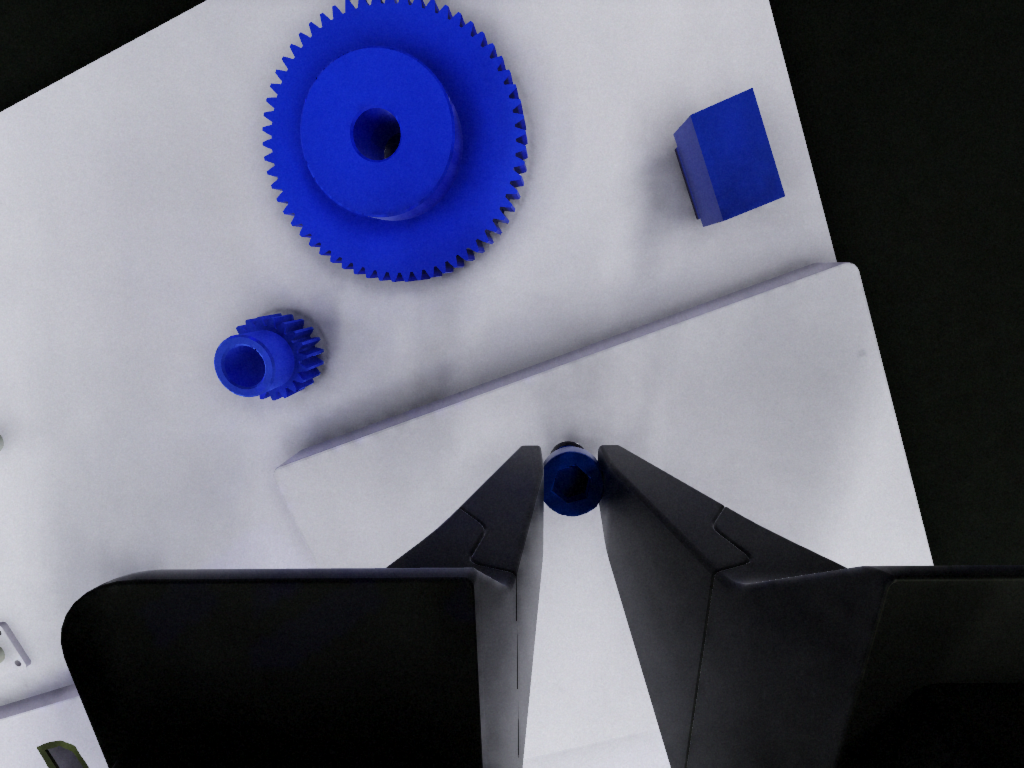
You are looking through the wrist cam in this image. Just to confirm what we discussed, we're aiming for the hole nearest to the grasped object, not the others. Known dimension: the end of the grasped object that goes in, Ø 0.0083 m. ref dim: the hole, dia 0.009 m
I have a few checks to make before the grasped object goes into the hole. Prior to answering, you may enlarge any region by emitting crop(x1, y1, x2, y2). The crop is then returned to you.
crop(500, 400, 650, 550)
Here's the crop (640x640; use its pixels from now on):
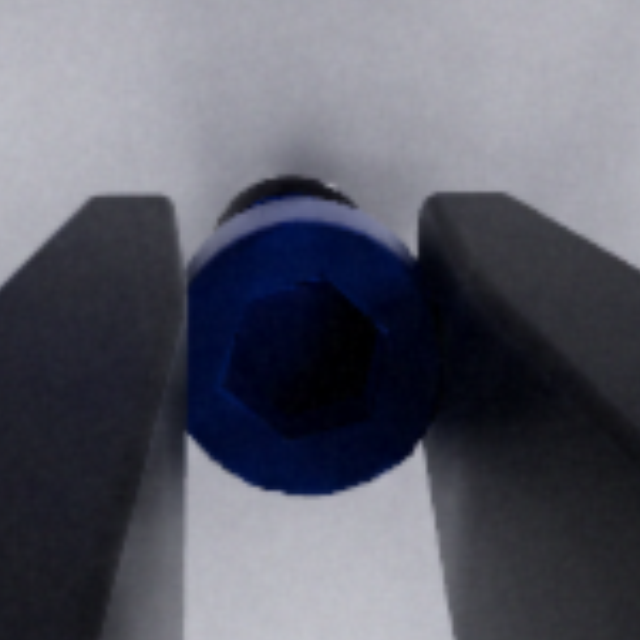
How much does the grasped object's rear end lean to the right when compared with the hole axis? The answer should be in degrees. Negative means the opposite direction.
1
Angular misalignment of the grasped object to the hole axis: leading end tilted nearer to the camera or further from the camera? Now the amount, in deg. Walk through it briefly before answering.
Leading end at (290,261)
20 mm back along its center line: (303,328)
If it were straight, that would be at (297,410)
The difference has a component of 78.5 px nearer to the camera
At about 19.05 px/mm, that's 78.5 / 19.05 = 4.1 mm
Its rear end leans asin(4.1 / 20) = 12° that way, so its leading end points further from the camera
Final answer: further, 12 degrees
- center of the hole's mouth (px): (292,253)
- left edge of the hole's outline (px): (212,256)
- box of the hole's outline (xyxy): [213, 178, 369, 327]
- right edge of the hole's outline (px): (371,251)
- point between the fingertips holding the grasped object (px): (266,297)
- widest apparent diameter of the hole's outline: 157 px
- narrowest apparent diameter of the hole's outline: 148 px
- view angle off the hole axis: 21 degrees
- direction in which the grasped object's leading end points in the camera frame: [0.07, -0.01, 1.00]
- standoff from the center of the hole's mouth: 1.4 mm
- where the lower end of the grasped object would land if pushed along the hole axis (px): (289,252)
